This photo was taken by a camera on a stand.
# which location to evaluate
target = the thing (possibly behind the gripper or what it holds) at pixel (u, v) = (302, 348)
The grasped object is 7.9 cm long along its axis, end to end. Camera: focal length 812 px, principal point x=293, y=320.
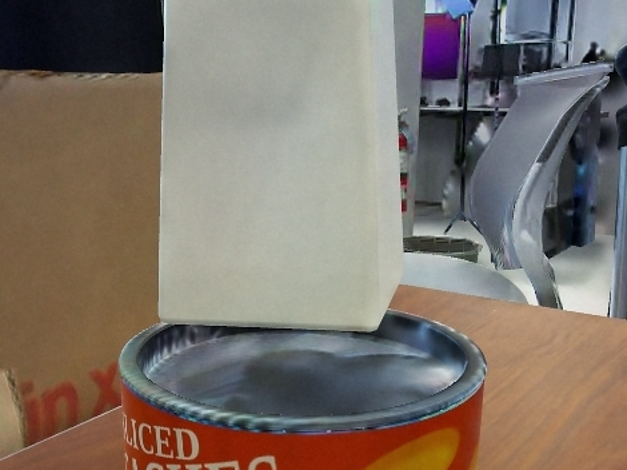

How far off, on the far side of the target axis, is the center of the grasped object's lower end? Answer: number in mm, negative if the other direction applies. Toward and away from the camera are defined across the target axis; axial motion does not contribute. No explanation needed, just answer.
-4

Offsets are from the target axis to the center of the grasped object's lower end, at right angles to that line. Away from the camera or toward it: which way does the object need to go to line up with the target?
away

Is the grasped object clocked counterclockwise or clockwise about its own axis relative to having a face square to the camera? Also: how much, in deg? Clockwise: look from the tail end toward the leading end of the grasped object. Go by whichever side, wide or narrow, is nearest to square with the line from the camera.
Clockwise, 14 deg

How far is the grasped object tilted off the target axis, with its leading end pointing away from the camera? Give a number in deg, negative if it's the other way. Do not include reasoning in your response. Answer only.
0

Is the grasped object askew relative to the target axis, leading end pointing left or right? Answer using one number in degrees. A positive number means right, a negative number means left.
2

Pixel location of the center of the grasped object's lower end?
x=291, y=299

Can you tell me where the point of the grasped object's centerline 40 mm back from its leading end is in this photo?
x=282, y=53

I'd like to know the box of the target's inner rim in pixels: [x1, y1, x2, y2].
[138, 304, 464, 413]

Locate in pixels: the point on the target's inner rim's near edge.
x=302, y=413

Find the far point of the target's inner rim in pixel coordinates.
x=301, y=304

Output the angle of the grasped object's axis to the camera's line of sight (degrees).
75 deg

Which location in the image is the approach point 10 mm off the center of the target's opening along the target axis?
x=302, y=294

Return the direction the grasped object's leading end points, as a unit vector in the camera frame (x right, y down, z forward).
[0.03, 0.96, 0.28]

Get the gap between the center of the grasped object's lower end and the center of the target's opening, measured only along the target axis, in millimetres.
10 mm

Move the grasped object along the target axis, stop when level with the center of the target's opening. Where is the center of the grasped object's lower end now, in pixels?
x=291, y=355

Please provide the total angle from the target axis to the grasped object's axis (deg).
2 deg
